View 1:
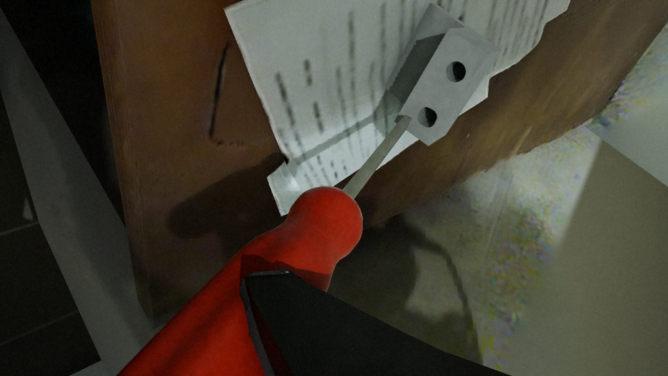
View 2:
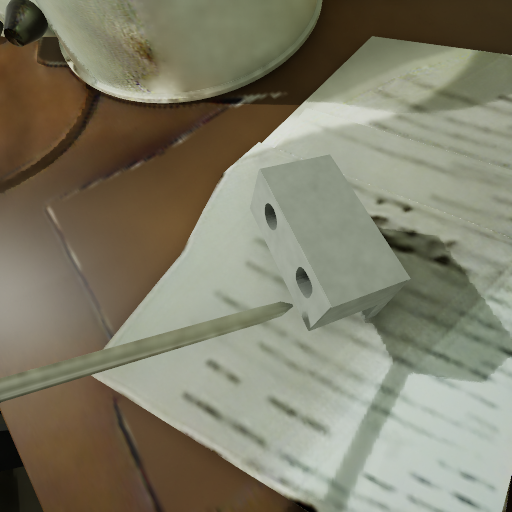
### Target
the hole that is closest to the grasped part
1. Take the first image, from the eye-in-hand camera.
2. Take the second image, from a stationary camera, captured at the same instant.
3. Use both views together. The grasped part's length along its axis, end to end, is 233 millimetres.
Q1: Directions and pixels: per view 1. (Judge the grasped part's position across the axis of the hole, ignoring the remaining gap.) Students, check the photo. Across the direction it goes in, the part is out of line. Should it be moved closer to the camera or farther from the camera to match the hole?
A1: Closer

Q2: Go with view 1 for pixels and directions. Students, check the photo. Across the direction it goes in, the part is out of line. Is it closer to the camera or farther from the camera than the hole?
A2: Farther

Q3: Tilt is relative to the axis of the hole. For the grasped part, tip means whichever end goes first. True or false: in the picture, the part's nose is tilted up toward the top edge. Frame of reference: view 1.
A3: True

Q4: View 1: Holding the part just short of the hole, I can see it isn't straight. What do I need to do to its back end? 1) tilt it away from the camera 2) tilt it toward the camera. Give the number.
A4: 1

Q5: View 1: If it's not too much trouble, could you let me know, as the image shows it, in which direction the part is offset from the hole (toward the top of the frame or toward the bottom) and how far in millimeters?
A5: Toward the top of the frame, 4 mm

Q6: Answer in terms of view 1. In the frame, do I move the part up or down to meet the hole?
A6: down
